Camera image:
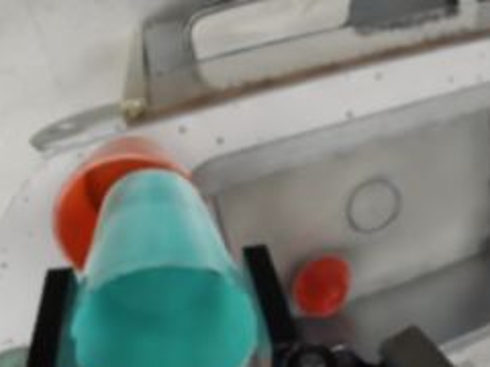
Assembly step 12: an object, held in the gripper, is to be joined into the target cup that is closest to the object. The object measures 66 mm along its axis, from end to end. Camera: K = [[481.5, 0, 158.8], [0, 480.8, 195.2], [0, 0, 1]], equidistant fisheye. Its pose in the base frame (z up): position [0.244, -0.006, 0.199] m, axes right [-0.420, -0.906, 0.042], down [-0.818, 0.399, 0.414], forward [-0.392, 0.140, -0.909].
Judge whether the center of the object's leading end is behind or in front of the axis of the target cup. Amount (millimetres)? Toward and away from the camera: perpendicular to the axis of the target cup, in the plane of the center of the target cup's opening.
In front, 6.0 mm
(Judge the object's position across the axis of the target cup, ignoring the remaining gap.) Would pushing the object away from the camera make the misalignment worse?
No
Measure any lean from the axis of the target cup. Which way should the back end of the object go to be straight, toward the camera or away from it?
Toward the camera, by 2°.
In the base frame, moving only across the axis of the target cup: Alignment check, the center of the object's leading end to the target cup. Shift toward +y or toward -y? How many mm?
+y, 10.0 mm
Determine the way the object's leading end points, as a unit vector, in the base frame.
[0.04, 0.00, -1.00]
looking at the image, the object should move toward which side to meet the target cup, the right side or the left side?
the left side
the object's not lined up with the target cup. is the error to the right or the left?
to the right
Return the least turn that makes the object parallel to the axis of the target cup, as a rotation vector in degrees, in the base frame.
[0, 3, 0]
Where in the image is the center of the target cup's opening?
(129, 227)
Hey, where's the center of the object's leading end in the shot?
(152, 213)
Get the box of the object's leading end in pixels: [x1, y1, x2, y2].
[101, 167, 202, 256]
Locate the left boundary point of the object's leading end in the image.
(101, 215)
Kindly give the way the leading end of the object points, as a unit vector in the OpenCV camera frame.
[-0.06, -0.45, 0.89]
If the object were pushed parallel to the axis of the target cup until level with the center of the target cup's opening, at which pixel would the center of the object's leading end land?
(152, 212)
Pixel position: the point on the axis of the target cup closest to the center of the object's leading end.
(129, 228)
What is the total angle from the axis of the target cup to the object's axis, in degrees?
3°
